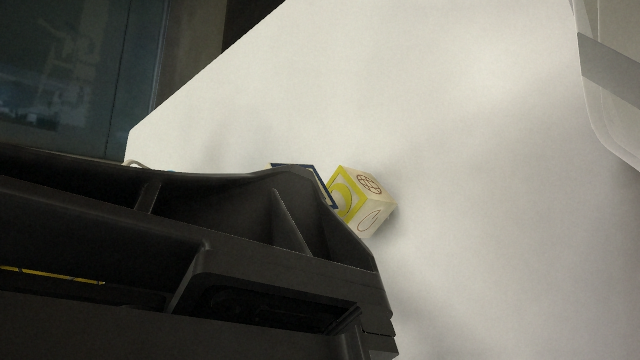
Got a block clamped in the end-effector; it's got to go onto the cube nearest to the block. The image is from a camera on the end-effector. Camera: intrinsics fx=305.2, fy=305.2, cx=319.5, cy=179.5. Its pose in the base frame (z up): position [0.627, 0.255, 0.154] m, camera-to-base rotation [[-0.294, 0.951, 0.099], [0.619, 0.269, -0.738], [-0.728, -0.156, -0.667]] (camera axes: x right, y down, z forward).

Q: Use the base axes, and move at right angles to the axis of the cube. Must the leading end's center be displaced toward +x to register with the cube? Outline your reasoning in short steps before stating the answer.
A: Move toward the bottom of the picture ≈ -3.6 mm, along [0.98, 0.22, 0.00]
Move away from the viewer ≈ -1.2 mm, along [0.22, -0.98, 0.00]
x: -3.6 × 0.98 + -1.2 × 0.22 = -3.8 mm
Final answer: no
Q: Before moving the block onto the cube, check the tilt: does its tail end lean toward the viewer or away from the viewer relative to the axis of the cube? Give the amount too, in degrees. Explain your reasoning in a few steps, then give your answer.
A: Leading end at (310, 202)
10 mm back along its center line: (296, 203)
If it were straight, that would be at (295, 200)
The difference has a component of 1.1 px toward the viewer
At about 1.24 px/mm, that's 1.1 / 1.24 = 0.9 mm
Its tail end leans asin(0.9 / 10) = 5° that way, so its leading end points away from the viewer
Final answer: toward, 5°
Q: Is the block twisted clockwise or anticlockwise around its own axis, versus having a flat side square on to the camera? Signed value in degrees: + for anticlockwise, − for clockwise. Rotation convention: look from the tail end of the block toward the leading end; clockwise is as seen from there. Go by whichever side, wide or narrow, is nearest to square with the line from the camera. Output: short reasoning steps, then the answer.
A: Across its leading end, its midline runs from (298, 180) to (323, 226)
Square to the camera, that would run from (308, 175) to (313, 230)
So it's rolled about 32° anticlockwise
Final answer: 32
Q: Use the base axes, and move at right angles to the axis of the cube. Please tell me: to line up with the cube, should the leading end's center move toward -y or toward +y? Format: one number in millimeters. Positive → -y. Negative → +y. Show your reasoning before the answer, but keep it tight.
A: Move toward the bottom of the picture ≈ -3.6 mm, along [0.98, 0.22, 0.00]
Move away from the viewer ≈ -1.2 mm, along [0.22, -0.98, 0.00]
y: -3.6 × 0.22 + -1.2 × -0.98 = 0.4 mm
Final answer: -0.4
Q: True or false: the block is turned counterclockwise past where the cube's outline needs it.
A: False
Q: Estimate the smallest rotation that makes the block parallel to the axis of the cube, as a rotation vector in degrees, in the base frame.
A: [7, -8, 0]
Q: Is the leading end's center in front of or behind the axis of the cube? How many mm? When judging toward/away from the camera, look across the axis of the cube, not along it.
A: behind, 1.2 mm
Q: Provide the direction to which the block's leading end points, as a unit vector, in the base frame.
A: [-0.14, -0.12, -0.98]
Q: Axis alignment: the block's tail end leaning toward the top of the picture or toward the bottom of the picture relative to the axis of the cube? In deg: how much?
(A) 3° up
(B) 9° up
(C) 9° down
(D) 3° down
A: C
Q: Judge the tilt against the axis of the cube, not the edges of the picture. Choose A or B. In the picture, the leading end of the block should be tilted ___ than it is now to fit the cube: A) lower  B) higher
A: A
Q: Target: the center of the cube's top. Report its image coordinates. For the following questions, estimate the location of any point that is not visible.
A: (338, 200)
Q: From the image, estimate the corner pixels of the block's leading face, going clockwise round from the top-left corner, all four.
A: (313, 163), (340, 209), (307, 240), (285, 196)
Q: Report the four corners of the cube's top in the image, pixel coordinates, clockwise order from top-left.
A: (339, 164), (367, 198), (336, 237), (313, 201)
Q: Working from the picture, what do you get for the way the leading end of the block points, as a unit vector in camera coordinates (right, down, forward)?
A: [0.68, -0.01, 0.73]
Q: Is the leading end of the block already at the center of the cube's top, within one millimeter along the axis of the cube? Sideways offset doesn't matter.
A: no
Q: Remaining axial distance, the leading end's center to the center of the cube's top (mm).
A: 18.9 mm
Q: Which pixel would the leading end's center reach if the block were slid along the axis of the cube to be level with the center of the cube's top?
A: (335, 206)
